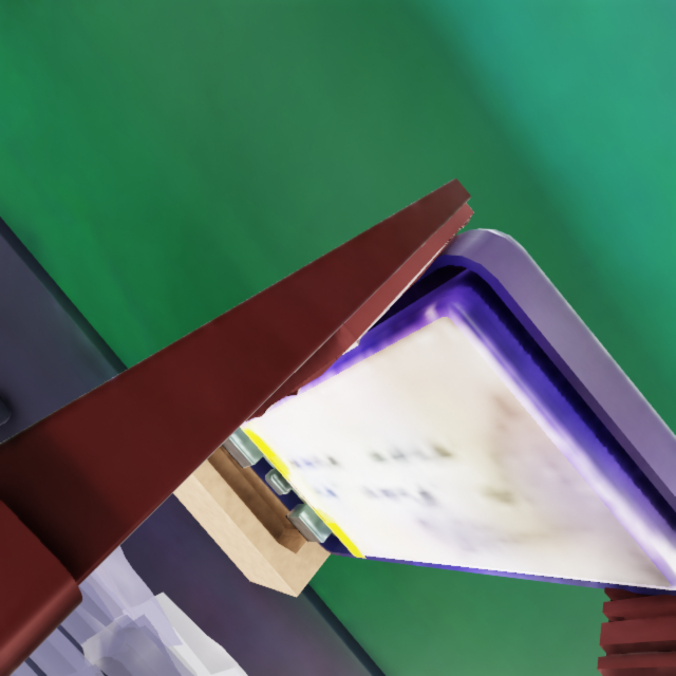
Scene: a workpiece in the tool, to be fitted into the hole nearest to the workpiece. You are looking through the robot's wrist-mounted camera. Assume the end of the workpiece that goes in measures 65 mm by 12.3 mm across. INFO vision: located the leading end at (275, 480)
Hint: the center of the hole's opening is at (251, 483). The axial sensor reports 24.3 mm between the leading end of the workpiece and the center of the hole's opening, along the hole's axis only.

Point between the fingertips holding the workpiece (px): (549, 395)
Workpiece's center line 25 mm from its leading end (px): (301, 475)
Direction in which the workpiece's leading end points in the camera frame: [-0.44, 0.30, 0.84]
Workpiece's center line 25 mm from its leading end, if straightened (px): (306, 478)
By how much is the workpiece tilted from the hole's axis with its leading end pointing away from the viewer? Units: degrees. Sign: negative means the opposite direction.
+4
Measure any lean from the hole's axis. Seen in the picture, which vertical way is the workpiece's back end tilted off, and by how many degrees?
Up, 2°
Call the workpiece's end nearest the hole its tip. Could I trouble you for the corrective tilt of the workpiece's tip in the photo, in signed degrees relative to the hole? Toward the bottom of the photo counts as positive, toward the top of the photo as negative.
-2°
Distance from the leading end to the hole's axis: 0 mm
